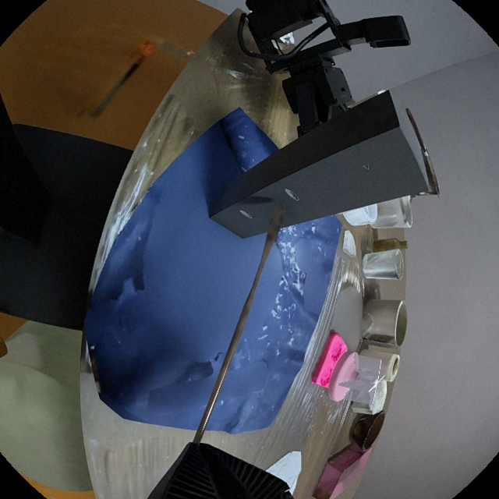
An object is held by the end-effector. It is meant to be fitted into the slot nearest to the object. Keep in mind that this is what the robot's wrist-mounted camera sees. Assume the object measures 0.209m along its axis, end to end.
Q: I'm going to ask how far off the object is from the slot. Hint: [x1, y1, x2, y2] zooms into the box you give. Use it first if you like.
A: [250, 160, 350, 260]
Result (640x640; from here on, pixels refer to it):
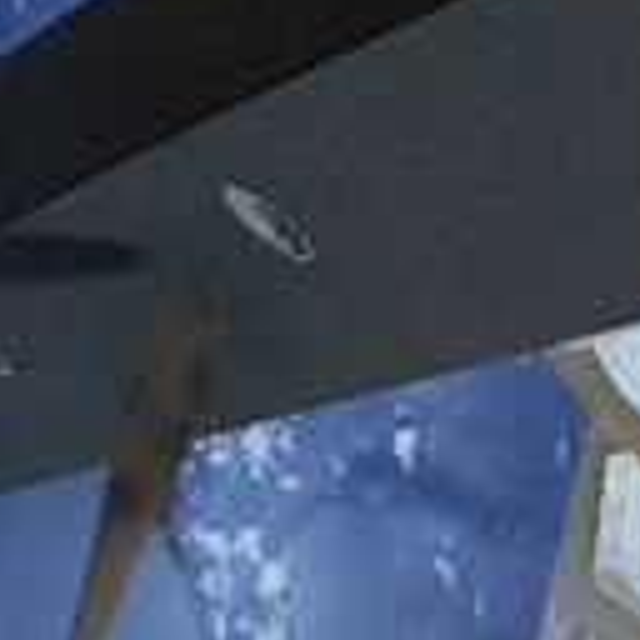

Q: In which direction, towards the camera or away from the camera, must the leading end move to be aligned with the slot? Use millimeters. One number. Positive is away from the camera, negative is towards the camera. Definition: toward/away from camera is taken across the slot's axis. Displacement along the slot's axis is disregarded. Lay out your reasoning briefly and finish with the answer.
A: Leading end at (205, 282), slot at (269, 224)
Gap along the axis ≈ 4.6 mm
Pushed straight in, it lands at (216, 247)
Its miss has a component of 37.8 px away from the camera
Scale that way ≈ 5.81 px/mm
Offset = 37.8 / 5.81 = 6.5 mm
Answer: -6.5
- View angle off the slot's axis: 53°
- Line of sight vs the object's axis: 55°
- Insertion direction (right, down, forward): [0.32, -0.88, 0.35]
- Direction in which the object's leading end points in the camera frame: [0.32, -0.88, 0.36]
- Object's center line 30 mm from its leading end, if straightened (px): (120, 540)
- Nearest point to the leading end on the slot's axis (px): (258, 260)
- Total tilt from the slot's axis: 1°
